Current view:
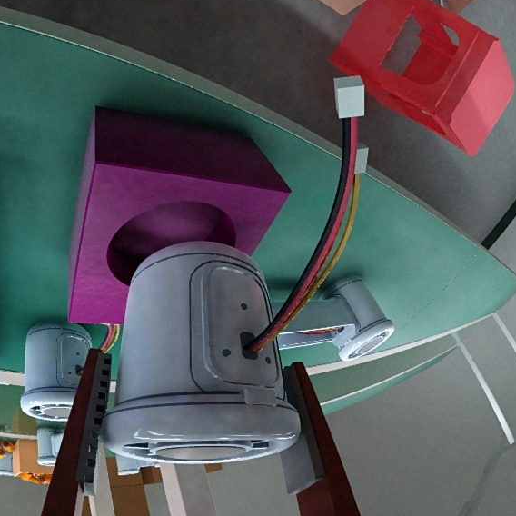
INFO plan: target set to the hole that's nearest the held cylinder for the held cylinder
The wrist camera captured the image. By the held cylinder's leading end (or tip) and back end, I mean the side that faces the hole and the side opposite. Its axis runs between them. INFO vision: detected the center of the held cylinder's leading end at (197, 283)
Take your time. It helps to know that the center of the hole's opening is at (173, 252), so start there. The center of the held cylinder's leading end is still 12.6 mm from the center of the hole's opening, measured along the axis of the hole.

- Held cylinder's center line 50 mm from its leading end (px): (200, 410)
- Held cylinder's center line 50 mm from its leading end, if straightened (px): (236, 407)
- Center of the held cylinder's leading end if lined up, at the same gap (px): (180, 278)
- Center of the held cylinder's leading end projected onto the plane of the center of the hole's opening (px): (189, 258)

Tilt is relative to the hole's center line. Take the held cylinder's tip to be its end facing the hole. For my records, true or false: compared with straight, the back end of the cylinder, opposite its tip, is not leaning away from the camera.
True

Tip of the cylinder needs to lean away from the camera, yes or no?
No

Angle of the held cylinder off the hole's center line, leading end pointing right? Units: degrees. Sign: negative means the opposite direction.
12

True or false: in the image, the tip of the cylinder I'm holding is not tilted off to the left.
True

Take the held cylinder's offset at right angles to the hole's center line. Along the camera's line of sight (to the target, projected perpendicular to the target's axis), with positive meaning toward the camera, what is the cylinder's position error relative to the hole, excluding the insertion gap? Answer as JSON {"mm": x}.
{"mm": -6.4}

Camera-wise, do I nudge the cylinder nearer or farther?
nearer
